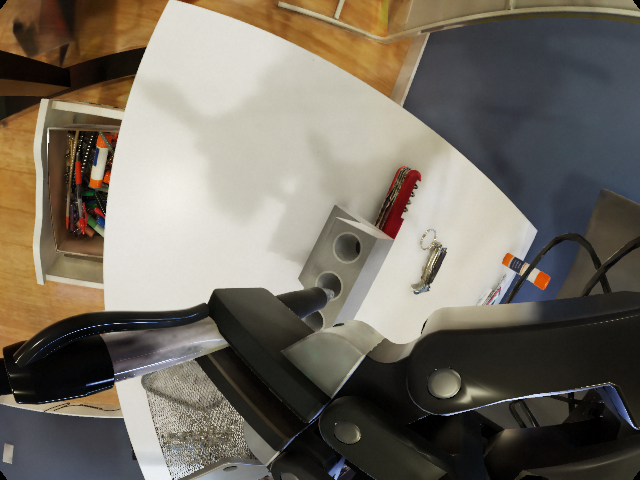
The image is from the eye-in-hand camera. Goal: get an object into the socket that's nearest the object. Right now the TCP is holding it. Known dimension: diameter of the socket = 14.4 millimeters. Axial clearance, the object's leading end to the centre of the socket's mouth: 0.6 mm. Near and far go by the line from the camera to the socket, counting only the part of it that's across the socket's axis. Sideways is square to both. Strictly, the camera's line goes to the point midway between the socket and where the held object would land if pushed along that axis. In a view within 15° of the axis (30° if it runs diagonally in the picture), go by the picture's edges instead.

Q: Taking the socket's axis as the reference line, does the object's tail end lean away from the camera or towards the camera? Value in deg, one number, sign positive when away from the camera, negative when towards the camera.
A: -5
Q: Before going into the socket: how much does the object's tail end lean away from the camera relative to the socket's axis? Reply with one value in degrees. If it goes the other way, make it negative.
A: -5
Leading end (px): [330, 293]
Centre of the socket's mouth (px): [328, 286]
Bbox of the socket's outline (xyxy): [317, 272, 341, 299]
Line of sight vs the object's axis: 22°
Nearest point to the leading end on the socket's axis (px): [328, 286]
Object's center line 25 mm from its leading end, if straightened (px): [307, 301]
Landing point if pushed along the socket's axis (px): [331, 293]
